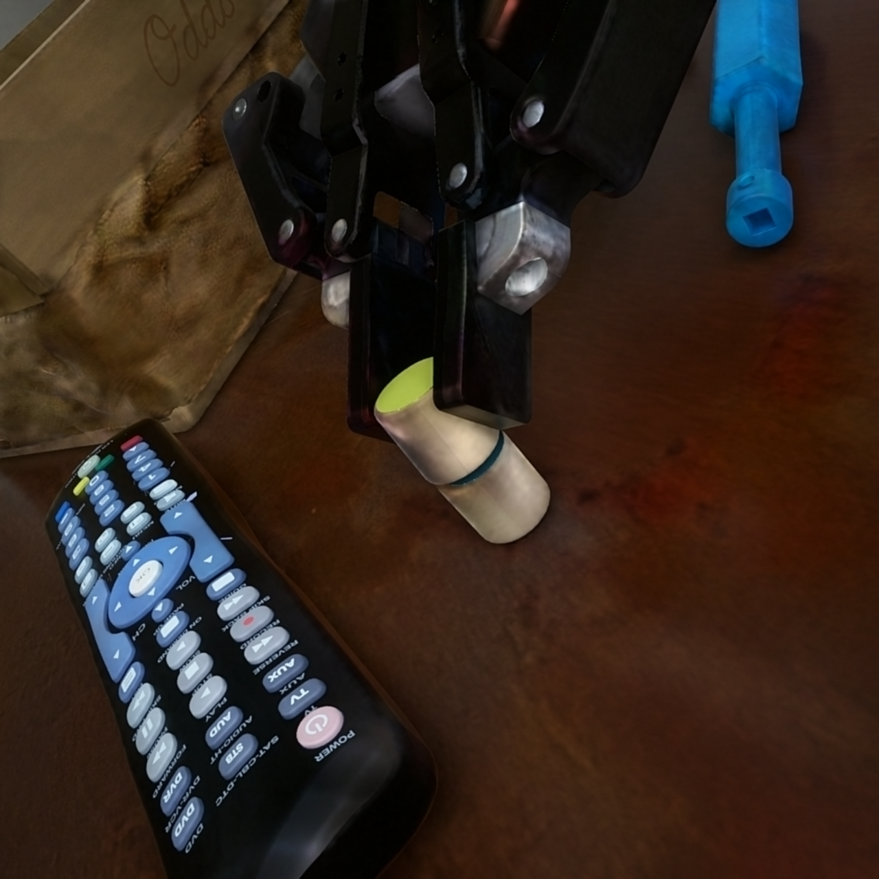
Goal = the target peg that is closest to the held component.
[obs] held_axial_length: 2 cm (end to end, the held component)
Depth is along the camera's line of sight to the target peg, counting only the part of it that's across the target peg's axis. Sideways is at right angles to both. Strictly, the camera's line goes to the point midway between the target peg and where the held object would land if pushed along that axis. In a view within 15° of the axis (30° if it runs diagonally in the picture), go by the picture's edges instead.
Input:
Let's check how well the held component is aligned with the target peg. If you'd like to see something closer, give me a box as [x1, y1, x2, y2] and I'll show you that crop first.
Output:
[360, 380, 550, 570]
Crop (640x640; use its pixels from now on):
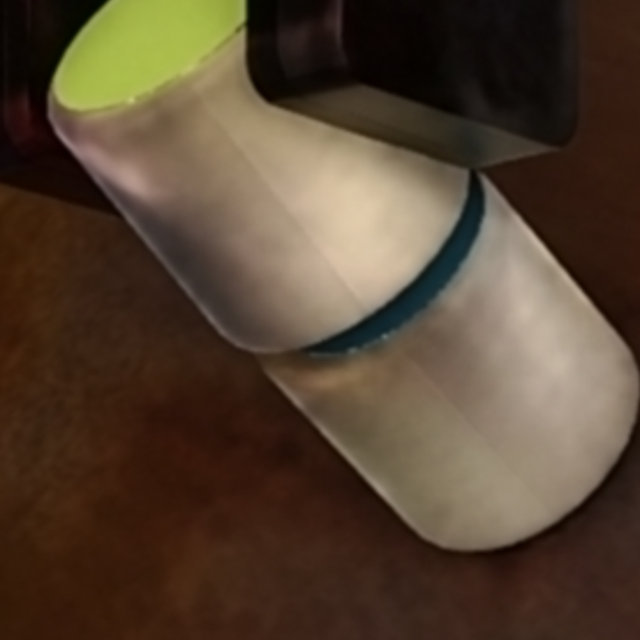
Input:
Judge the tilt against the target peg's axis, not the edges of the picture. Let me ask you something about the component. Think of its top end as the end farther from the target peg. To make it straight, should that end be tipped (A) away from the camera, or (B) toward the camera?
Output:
B
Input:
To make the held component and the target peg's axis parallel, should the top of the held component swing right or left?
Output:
Left
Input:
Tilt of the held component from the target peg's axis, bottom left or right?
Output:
Left
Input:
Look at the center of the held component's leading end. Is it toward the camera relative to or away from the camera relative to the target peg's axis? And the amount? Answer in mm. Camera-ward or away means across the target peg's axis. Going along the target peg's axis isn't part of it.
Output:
Toward, 1 mm
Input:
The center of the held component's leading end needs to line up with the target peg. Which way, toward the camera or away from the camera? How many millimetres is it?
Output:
Away, 1 mm
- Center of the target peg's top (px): [362, 260]
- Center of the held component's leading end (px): [347, 249]
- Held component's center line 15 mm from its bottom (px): [209, 72]
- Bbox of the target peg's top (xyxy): [242, 147, 486, 377]
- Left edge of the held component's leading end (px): [229, 343]
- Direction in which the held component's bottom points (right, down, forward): [0.55, 0.70, 0.44]
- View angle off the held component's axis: 62°
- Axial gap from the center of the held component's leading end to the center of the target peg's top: 2 mm
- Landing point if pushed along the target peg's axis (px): [362, 266]
